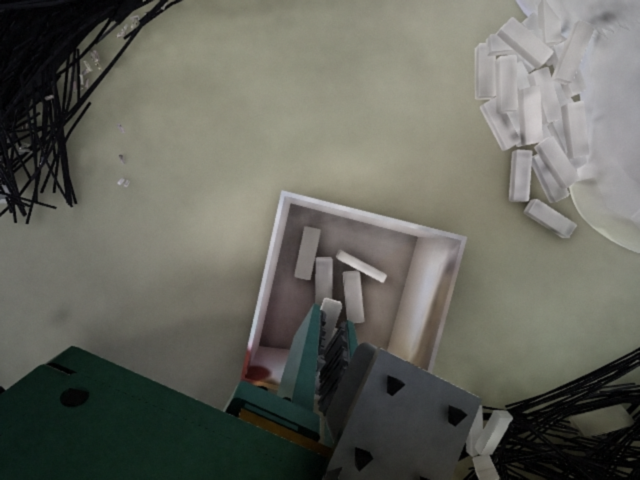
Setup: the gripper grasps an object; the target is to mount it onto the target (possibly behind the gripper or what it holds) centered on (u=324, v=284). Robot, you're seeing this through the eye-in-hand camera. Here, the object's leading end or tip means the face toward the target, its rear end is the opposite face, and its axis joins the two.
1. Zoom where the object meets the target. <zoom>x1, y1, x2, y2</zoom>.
<zoom>220, 260, 430, 470</zoom>
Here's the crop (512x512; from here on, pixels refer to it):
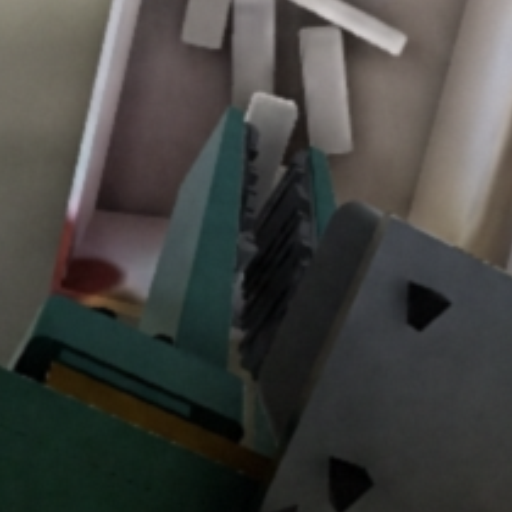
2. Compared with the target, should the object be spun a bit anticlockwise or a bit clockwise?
anticlockwise
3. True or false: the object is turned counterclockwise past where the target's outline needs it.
False
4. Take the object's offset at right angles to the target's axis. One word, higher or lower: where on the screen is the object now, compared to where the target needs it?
lower
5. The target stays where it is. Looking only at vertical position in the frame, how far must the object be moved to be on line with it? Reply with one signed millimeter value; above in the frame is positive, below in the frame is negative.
+21 mm
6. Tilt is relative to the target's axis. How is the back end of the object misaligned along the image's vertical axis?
Tilted down
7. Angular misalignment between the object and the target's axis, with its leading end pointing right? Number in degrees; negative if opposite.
0
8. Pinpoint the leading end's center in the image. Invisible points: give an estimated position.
[255, 156]
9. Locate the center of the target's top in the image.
[253, 58]
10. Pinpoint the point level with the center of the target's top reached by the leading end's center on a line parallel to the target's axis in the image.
[252, 140]
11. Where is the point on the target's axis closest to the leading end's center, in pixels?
[256, 69]
